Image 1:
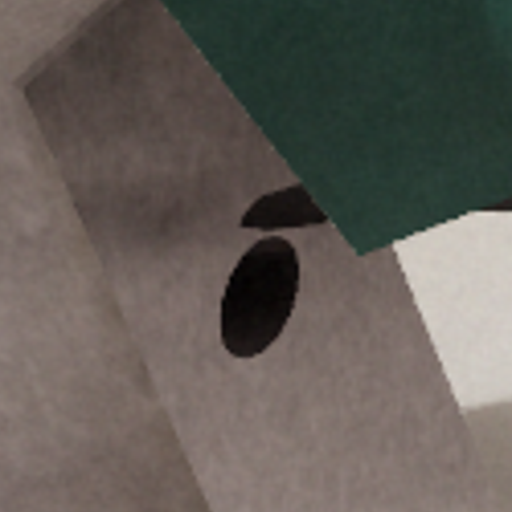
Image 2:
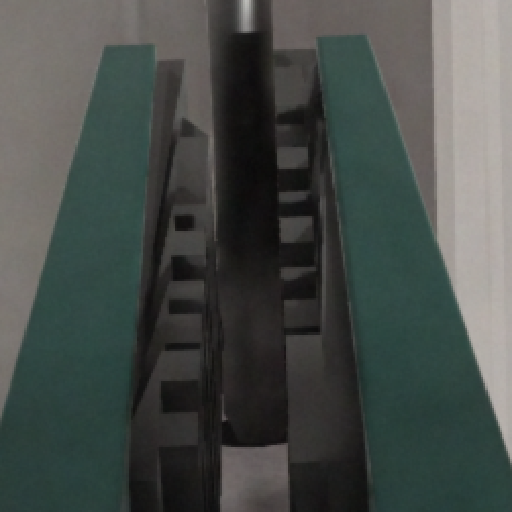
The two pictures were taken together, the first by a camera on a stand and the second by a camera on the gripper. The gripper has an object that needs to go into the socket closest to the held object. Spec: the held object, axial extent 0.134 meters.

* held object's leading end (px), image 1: [253, 210]
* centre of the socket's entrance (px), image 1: [259, 296]
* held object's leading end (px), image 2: [260, 440]
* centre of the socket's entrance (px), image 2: [262, 429]
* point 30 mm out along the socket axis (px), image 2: [246, 111]
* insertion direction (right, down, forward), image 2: [0.04, 0.97, 0.25]
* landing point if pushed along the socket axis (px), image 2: [261, 464]
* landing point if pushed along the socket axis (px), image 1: [223, 214]
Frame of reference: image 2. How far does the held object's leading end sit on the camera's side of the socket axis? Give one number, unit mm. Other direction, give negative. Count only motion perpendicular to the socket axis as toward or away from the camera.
6.3
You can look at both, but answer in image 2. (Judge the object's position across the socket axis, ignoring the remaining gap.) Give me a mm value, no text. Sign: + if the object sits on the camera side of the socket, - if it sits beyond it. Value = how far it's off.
6.3
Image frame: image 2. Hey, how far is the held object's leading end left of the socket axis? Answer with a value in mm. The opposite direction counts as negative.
0.2
